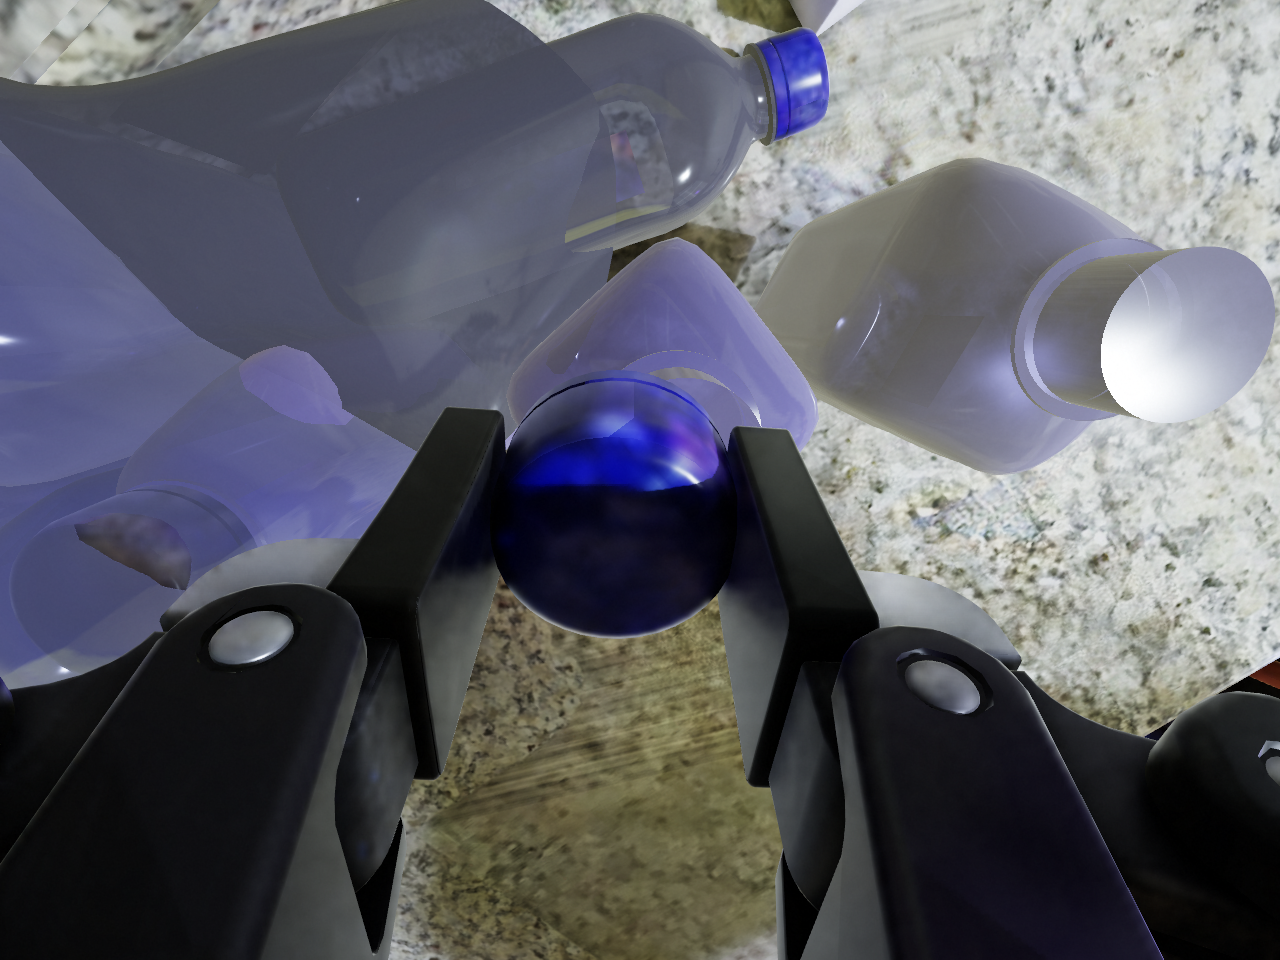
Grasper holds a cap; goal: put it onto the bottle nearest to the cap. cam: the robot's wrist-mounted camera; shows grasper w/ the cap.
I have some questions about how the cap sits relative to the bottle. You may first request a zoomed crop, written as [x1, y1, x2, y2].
[380, 230, 930, 780]
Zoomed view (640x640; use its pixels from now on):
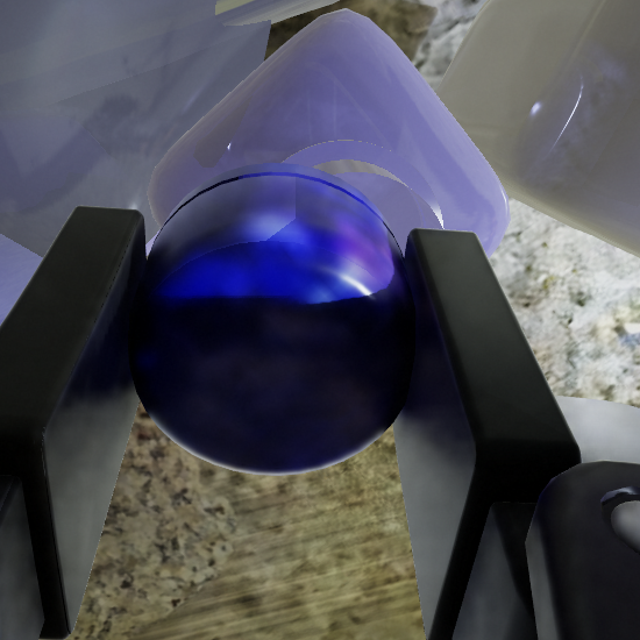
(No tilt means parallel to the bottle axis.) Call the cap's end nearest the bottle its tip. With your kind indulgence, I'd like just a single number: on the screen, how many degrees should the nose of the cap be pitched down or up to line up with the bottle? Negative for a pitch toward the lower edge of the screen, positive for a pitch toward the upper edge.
-14°
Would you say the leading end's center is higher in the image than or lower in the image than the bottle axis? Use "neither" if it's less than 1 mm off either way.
neither
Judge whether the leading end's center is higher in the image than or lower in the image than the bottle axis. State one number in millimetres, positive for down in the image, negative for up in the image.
-0.5
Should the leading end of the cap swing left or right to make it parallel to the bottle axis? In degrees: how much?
0°
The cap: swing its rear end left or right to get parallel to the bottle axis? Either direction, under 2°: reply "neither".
neither
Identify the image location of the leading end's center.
(277, 283)
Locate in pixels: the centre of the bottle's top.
(353, 269)
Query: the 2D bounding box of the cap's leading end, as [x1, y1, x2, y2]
[151, 161, 403, 385]
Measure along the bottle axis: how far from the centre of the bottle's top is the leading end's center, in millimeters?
Can't tell exactly from nearly end-on: probably 7 to 18 mm. A look from the side would help.
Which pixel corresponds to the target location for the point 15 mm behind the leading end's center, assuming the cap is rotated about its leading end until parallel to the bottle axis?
(274, 321)
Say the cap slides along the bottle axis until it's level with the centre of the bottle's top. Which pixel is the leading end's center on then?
(278, 265)
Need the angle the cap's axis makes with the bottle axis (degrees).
14°
